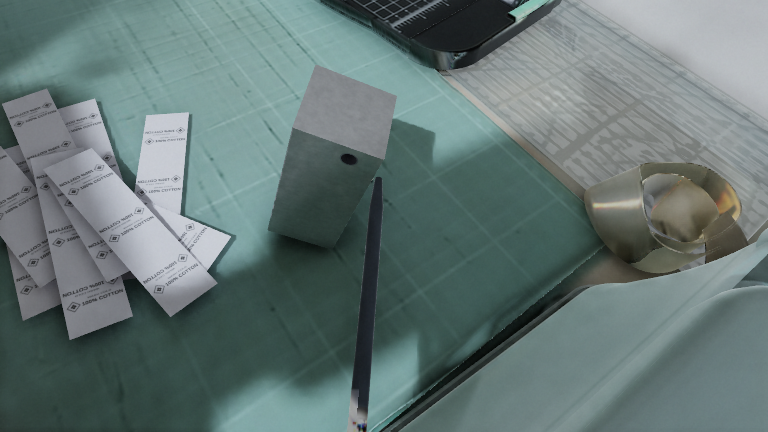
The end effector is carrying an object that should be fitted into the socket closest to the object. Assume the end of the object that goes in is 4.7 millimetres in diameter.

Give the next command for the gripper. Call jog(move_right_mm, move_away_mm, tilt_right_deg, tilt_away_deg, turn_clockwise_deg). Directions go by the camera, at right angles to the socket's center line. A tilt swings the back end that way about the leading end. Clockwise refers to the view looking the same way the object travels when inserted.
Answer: jog(-11.7, 3.6, -5, -1, 0)
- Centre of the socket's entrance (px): (348, 159)
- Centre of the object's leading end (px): (378, 178)
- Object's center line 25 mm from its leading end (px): (373, 243)
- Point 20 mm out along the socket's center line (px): (337, 204)
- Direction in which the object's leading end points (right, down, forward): [0.06, -0.85, 0.52]
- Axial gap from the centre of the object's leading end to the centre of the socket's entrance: 8 mm
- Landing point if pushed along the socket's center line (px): (382, 160)
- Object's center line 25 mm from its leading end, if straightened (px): (365, 241)
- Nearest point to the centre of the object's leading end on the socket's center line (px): (344, 177)
